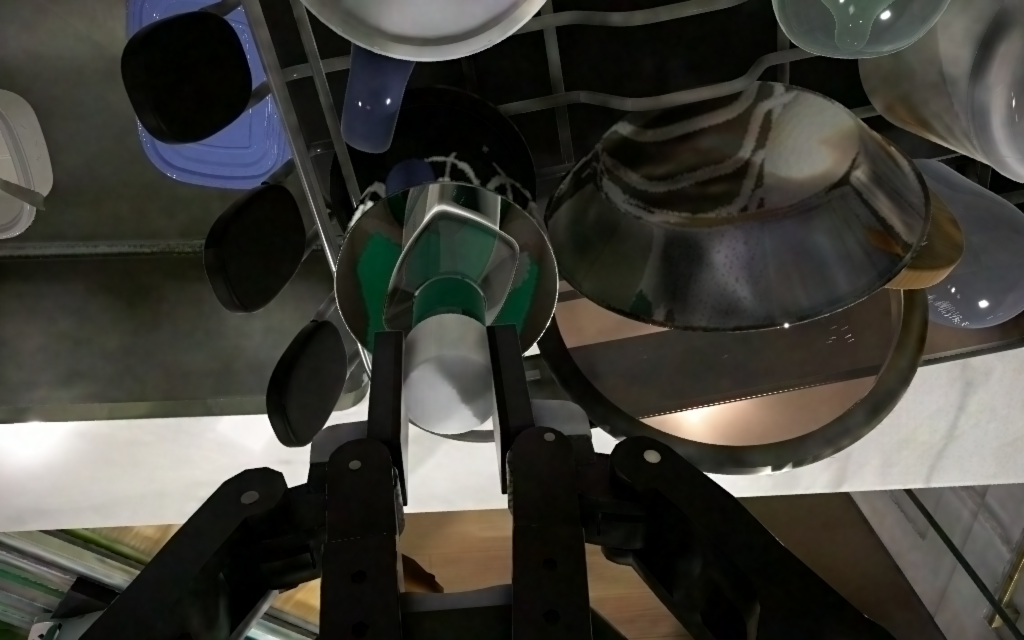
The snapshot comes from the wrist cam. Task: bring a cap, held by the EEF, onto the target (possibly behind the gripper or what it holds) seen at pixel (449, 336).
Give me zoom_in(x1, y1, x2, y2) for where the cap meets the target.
zoom_in(390, 260, 560, 430)
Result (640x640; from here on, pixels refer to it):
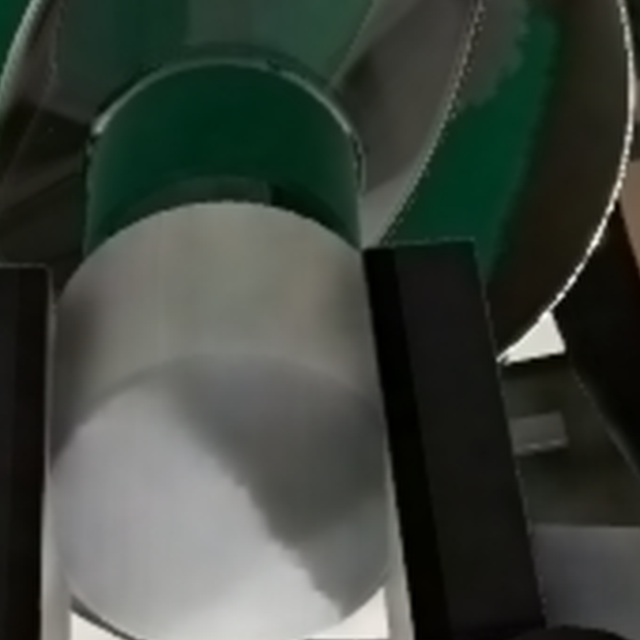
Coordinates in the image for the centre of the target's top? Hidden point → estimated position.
(222,288)
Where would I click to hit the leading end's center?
(225,352)
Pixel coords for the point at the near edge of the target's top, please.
(222,163)
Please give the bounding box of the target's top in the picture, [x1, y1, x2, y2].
[79, 165, 364, 406]
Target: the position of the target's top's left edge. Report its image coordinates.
(79,289)
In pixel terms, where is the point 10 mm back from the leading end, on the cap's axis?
(226,437)
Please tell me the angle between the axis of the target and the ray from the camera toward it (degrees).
31°
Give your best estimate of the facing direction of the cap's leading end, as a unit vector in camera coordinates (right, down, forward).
[-0.08, -0.51, 0.86]
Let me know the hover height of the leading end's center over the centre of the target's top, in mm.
13.7 mm
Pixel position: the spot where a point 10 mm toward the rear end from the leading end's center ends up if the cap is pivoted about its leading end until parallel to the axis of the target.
(225,435)
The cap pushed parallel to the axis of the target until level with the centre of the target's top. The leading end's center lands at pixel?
(225,249)
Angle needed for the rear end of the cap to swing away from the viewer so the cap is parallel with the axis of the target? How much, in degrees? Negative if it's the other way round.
-1
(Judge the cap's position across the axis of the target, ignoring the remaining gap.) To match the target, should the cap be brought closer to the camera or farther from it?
Farther
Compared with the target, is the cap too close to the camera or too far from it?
Too close
